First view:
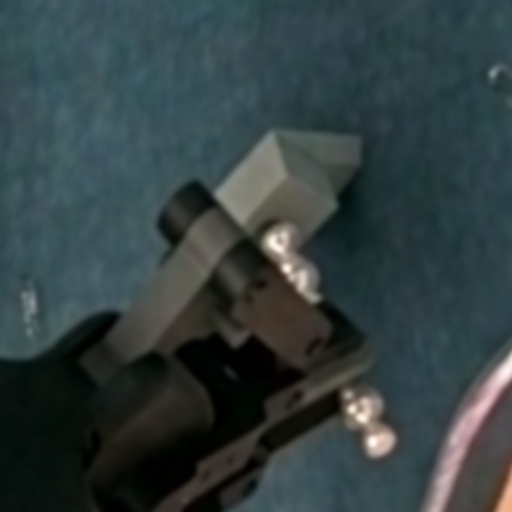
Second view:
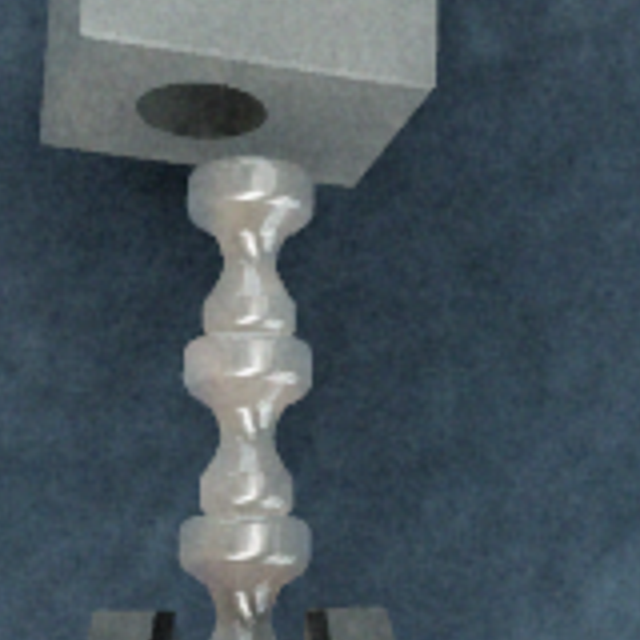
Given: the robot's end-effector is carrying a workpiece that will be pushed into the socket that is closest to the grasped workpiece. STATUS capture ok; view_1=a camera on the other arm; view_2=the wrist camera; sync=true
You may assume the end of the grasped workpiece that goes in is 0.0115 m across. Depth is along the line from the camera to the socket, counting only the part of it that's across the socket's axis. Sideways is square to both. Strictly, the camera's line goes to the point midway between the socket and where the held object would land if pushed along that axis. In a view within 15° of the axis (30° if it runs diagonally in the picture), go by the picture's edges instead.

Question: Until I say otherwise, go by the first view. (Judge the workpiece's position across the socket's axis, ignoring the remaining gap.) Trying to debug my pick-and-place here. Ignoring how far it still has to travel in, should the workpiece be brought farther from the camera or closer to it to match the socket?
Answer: Farther
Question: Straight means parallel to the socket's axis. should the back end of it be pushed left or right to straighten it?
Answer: left
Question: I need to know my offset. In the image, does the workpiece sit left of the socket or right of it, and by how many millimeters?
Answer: Right of it, 2.9 mm
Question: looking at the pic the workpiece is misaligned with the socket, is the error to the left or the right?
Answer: to the right
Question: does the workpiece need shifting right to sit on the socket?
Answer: no
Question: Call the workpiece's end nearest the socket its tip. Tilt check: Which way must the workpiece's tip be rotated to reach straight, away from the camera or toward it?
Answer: The tip must be rotated 3° away from the camera.
